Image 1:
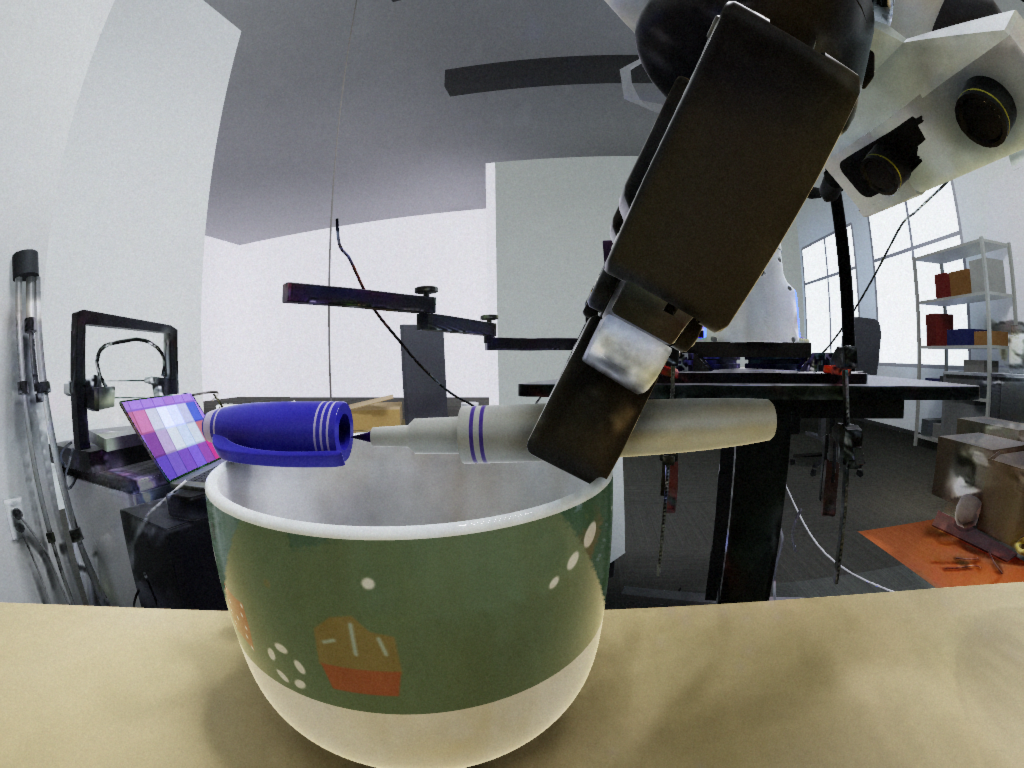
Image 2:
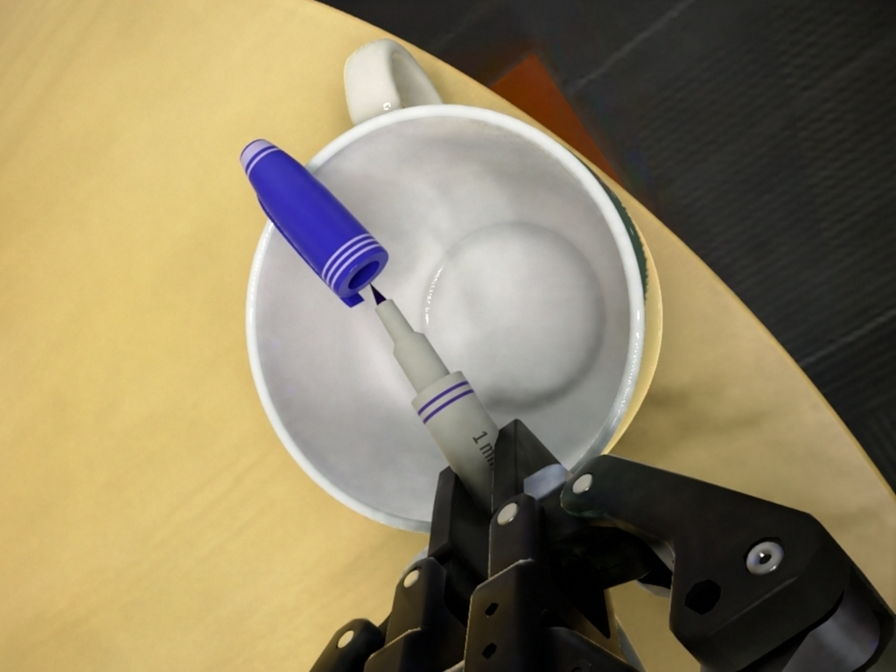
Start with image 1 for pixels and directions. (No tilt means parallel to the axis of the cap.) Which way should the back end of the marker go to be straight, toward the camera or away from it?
Away from the camera, by 8.5°.
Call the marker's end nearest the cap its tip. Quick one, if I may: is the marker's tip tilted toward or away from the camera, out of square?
Away
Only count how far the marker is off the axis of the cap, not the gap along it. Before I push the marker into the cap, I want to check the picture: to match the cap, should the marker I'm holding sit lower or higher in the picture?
higher
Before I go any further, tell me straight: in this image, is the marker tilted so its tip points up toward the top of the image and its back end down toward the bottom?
No
